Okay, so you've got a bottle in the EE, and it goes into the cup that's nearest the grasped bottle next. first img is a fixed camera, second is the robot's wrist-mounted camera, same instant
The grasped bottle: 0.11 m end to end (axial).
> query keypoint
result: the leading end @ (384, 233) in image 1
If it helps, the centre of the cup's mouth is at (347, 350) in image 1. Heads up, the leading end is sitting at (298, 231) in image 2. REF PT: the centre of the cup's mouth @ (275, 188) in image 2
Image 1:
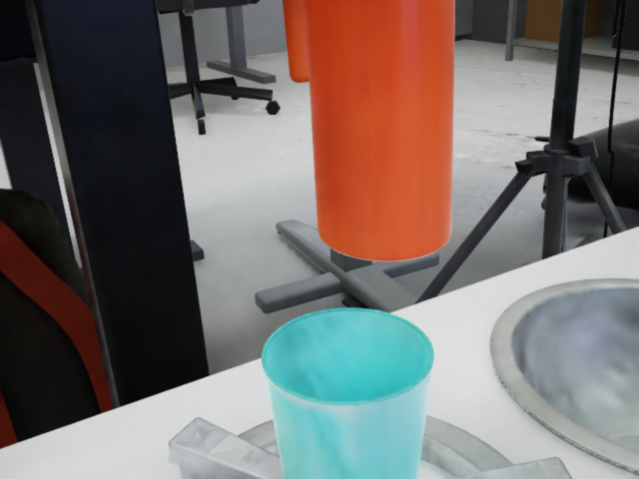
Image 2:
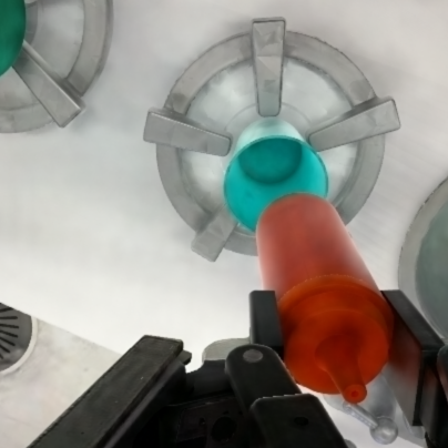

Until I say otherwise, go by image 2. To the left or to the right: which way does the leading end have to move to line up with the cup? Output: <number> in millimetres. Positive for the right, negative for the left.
-5.7
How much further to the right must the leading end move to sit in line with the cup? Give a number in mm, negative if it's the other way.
-5.7
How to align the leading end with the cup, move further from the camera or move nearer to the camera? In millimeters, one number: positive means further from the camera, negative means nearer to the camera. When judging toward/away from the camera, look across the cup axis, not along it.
-9.3
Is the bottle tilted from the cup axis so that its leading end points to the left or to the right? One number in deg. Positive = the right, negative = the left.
+1
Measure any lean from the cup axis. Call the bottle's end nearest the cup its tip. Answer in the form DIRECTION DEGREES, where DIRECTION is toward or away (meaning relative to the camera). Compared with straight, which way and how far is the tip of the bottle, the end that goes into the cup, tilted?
toward 2
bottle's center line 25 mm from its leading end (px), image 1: (386, 142)
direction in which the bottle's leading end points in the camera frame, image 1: [0.02, 0.90, 0.43]
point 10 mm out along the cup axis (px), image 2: (276, 194)
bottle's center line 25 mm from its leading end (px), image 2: (303, 257)
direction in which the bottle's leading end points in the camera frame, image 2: [0.06, -0.45, 0.89]
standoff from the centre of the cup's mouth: 34.4 mm
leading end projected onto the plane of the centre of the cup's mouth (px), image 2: (291, 203)
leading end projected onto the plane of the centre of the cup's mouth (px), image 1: (384, 344)
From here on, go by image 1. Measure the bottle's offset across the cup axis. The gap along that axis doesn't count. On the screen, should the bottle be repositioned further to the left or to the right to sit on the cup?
It should be repositioned further to the left.
